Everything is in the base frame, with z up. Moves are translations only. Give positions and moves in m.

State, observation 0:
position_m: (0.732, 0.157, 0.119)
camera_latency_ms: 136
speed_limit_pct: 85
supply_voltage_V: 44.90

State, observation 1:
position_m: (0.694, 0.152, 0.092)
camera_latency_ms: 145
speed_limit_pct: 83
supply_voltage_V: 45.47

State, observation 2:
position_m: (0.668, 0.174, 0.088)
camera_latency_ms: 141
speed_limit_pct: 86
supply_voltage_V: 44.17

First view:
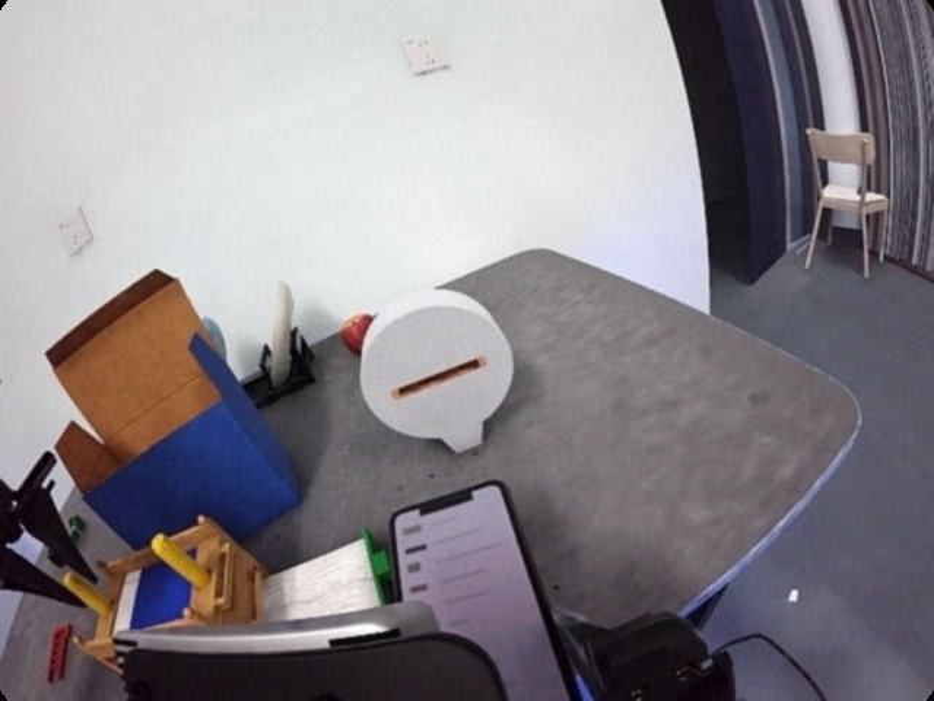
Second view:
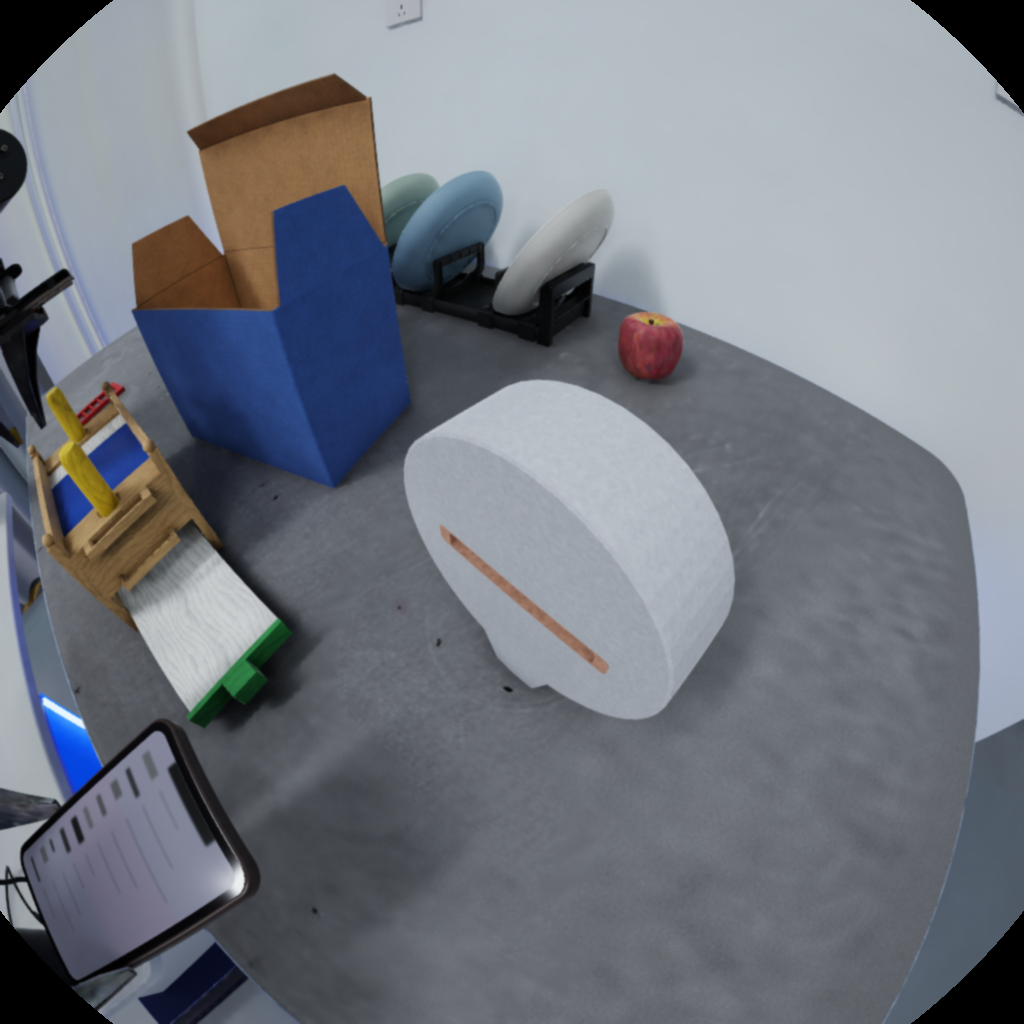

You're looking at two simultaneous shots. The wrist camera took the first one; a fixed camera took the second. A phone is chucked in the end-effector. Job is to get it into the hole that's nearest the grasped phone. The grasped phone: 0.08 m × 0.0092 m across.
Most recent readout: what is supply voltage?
44.17 V
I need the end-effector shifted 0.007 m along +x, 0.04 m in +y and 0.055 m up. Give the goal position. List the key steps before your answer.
Now at (0.668, 0.174, 0.088)
Move by (0.007, 0.040, 0.055)
x: 0.668 + 0.007 = 0.675
y: 0.174 + 0.040 = 0.214
z: 0.088 + 0.055 = 0.143
Answer: (0.675, 0.214, 0.143)
